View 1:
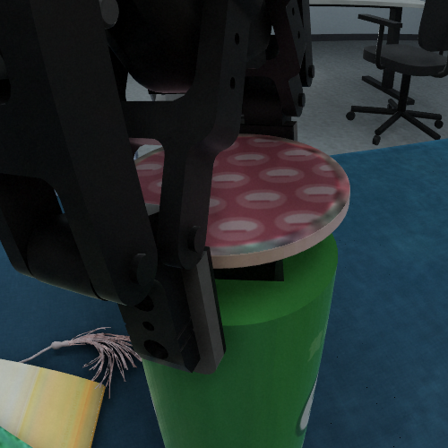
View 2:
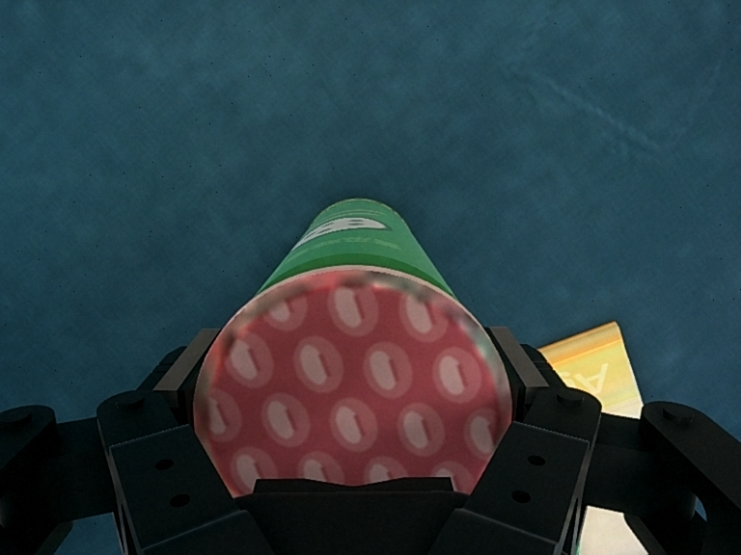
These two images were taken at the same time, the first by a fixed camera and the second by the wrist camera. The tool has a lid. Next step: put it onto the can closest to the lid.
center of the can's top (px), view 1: [228, 243]
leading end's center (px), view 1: [227, 192]
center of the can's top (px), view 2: [354, 383]
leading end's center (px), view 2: [354, 415]
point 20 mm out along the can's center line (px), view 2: [355, 416]
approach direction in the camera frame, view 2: [-0.03, -0.17, 0.98]
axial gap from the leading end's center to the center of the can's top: 18.5 mm
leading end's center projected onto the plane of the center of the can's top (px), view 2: [353, 385]
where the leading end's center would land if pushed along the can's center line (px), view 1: [227, 242]
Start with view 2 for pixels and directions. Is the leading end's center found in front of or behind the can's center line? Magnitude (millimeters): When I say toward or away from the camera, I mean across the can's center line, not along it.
0.5 mm behind
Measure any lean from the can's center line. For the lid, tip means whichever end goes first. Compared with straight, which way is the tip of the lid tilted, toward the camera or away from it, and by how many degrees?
Toward the camera, 4°
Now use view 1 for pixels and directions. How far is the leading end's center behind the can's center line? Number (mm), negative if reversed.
0.4
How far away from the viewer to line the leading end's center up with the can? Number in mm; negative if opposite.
-0.4
